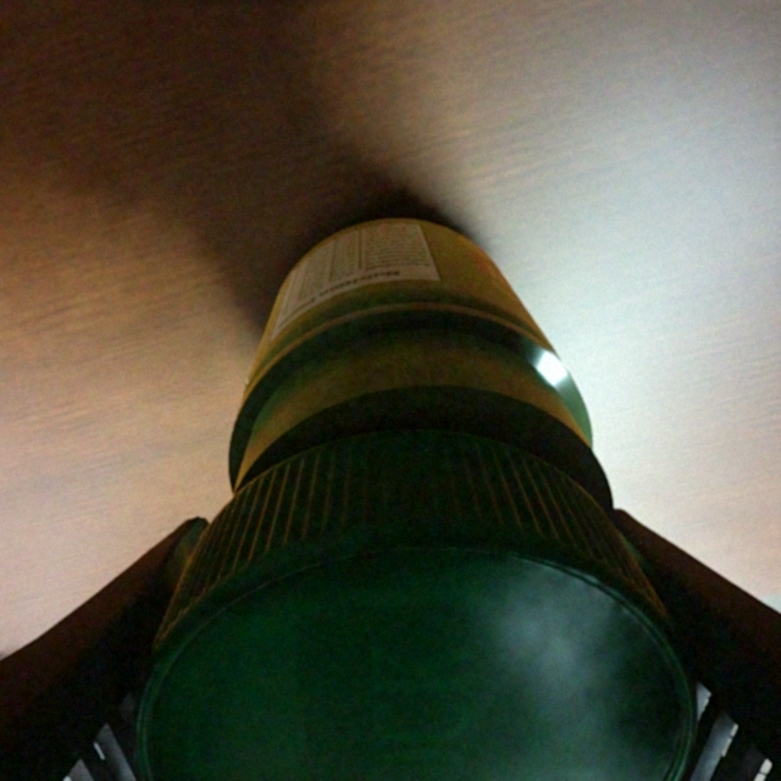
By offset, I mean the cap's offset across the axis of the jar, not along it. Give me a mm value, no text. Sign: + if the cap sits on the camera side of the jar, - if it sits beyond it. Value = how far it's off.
-7.8
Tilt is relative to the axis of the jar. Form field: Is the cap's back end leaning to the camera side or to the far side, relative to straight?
The back end leans 8° to the camera side.
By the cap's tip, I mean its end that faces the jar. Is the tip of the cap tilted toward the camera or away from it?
away
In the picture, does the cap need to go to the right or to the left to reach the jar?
It needs to go to the right.
